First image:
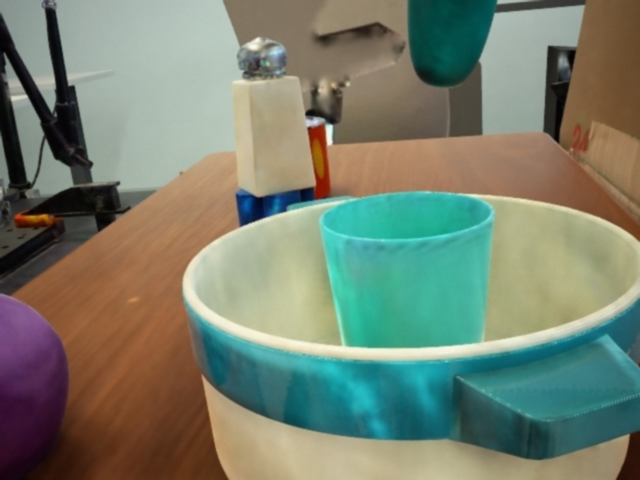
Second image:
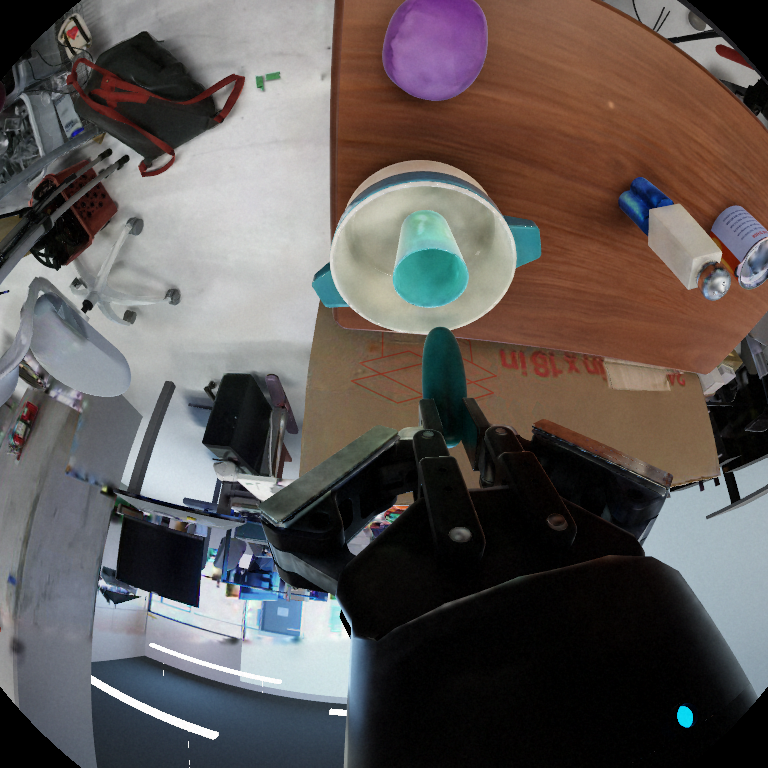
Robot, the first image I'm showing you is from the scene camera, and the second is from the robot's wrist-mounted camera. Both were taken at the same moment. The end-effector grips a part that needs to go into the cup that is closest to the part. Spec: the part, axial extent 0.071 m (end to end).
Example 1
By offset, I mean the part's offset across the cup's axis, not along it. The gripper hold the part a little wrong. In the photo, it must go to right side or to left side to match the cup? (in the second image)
Left side
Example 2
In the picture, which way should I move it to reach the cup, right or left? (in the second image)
left
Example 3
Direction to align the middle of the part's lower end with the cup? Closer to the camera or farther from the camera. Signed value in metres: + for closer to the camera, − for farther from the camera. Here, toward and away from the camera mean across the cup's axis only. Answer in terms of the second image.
0.0120
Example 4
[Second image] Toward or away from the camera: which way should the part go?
Toward the camera
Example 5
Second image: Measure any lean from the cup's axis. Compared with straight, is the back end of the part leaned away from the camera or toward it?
Away from the camera
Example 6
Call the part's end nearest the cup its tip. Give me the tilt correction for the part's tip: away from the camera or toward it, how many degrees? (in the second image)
Away from the camera, 10°
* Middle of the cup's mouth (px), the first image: [405, 213]
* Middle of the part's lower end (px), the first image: [440, 87]
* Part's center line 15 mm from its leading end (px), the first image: [448, 29]
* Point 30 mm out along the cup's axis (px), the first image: [399, 105]
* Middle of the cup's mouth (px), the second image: [430, 279]
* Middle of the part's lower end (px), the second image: [439, 329]
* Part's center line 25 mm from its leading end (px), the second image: [442, 367]
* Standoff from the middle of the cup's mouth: 0.0335 m
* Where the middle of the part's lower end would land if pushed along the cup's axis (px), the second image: [435, 293]
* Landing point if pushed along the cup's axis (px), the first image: [444, 206]
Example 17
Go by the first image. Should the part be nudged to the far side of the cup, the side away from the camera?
No
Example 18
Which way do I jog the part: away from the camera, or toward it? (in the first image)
toward
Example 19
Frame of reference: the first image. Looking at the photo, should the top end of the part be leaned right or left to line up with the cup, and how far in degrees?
Left, 10°
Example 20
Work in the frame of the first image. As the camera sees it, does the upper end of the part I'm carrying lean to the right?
Yes
